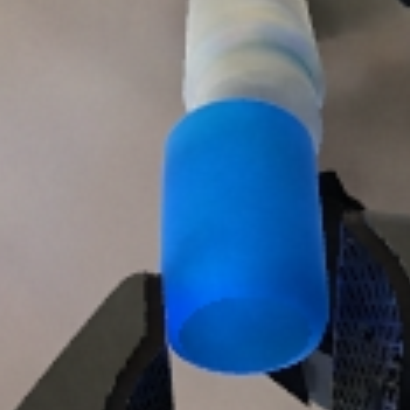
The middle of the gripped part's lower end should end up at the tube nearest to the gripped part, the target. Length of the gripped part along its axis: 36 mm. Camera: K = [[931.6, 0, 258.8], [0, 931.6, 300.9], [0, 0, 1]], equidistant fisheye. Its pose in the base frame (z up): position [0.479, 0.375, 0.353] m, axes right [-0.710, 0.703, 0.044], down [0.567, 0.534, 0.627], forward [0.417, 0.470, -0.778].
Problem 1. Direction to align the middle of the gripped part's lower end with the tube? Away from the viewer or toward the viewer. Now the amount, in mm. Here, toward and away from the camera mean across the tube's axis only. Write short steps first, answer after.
Leading end at (239, 154), tube at (258, 136)
Gap along the axis ≈ 5.2 mm
Pushed straight on, it lands at (238, 139)
Its miss has a component of 1.7 px away from the viewer
Scale that way ≈ 5.21 px/mm
Offset = 1.7 / 5.21 = 0.3 mm
Answer: toward, 0.3 mm
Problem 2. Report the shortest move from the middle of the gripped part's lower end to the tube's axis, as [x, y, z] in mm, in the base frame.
[-2.8, 2.0, 0.0]
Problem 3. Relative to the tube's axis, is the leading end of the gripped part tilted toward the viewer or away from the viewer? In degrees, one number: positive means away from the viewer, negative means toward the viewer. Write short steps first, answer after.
If it were straight, the gripped part would be seen about 30° from end-on
It's seen about 44° from end-on
Its rear end leans 44 - 30 = 14° away from the viewer, so its leading end points toward the viewer
Answer: -14
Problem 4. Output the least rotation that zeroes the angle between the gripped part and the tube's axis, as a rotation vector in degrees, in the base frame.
[10, -10, 0]
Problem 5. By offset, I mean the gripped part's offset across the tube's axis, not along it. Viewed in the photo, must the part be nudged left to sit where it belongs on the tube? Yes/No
No
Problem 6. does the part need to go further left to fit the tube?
no
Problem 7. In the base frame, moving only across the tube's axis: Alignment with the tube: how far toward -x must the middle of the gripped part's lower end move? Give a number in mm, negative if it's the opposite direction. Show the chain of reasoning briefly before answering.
Move to the right ≈ 3.4 mm, along [-0.75, 0.66, 0.00]
Move away from the viewer ≈ -0.3 mm, along [0.66, 0.75, 0.00]
x: 3.4 × -0.75 + -0.3 × 0.66 = -2.7 mm
Answer: 2.7
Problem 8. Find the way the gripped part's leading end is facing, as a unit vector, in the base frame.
[-0.17, -0.17, -0.97]
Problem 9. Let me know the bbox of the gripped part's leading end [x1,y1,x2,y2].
[163, 97, 314, 206]
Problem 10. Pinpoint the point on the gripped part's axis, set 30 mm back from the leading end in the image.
(243, 301)
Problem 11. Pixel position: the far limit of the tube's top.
(262, 191)
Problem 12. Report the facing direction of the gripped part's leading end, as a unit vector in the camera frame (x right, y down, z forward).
[-0.04, -0.80, 0.60]
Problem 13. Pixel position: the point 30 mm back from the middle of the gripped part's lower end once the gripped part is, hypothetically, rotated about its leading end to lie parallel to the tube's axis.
(244, 264)
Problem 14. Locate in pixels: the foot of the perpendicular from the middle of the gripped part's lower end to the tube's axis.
(260, 151)
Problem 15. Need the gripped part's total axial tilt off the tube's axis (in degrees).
14 degrees
